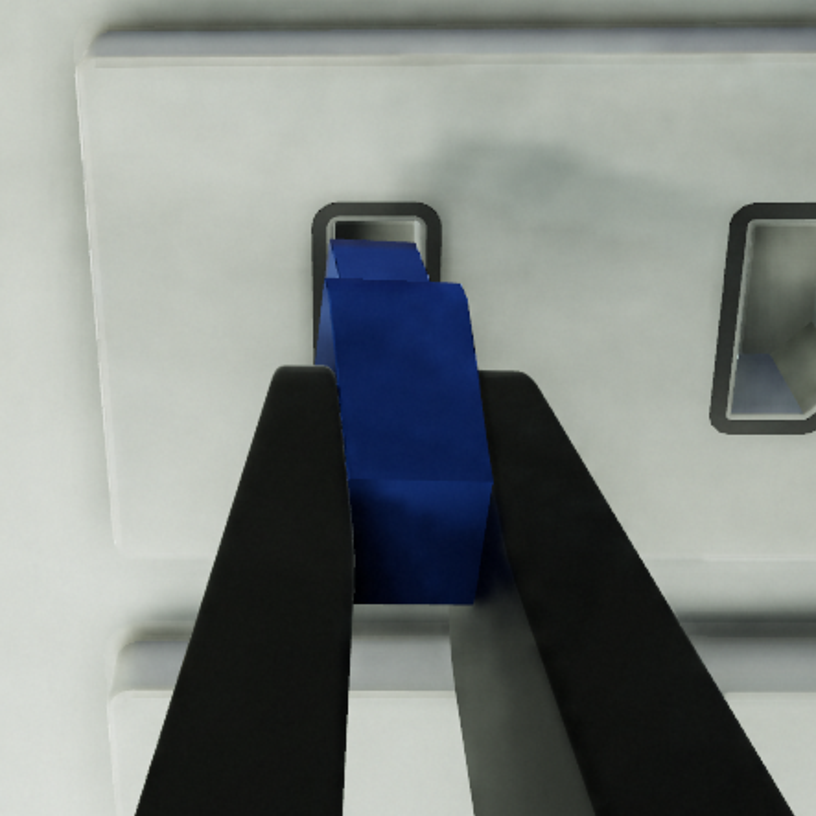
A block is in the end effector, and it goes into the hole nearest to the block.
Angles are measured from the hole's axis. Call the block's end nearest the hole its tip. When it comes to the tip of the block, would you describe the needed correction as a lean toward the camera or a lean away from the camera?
Away

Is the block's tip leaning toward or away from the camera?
It's leaning toward the camera.

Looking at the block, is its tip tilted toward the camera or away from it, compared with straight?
toward

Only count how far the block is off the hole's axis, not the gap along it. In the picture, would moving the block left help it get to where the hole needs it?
No

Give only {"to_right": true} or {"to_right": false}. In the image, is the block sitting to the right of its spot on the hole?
{"to_right": false}

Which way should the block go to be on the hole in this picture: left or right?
right

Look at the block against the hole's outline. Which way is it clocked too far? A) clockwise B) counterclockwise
A

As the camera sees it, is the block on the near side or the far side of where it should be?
the near side

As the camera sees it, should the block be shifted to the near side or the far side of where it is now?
the far side

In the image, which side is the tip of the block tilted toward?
Left
